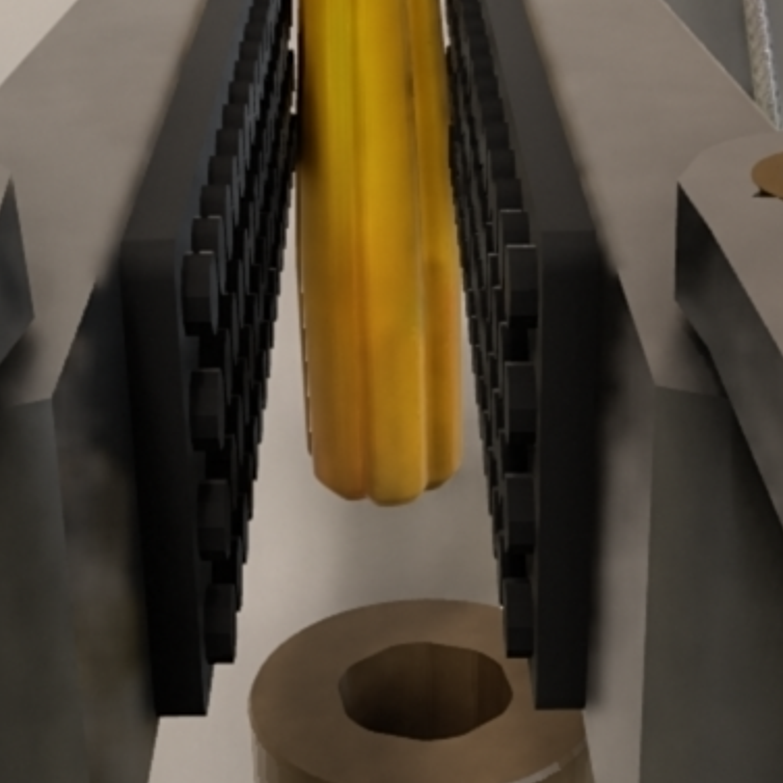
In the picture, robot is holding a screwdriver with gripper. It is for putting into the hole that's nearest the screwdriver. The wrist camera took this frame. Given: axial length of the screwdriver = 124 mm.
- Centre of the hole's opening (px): x=424, y=689
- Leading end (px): x=385, y=473
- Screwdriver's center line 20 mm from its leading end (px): x=377, y=261
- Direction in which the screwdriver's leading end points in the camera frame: [0.03, 0.85, 0.53]
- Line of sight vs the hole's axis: 56°
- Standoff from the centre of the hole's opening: 21.1 mm
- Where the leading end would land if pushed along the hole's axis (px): x=392, y=691
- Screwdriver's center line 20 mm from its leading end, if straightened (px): x=377, y=243
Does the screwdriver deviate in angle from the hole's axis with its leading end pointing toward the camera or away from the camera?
Away
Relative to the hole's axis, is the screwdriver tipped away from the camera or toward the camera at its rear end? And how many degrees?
Toward, 10°
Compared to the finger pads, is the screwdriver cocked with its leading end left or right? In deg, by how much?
Right, 1°
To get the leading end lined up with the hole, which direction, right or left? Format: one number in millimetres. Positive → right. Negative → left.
2.8
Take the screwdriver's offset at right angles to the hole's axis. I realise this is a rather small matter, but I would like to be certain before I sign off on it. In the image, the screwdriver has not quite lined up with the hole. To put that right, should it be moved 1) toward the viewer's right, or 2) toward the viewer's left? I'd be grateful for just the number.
1
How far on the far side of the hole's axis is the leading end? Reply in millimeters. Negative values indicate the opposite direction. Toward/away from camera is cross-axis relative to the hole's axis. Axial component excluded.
-0.2
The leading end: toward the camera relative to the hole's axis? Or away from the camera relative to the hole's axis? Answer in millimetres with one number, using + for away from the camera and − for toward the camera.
-0.2
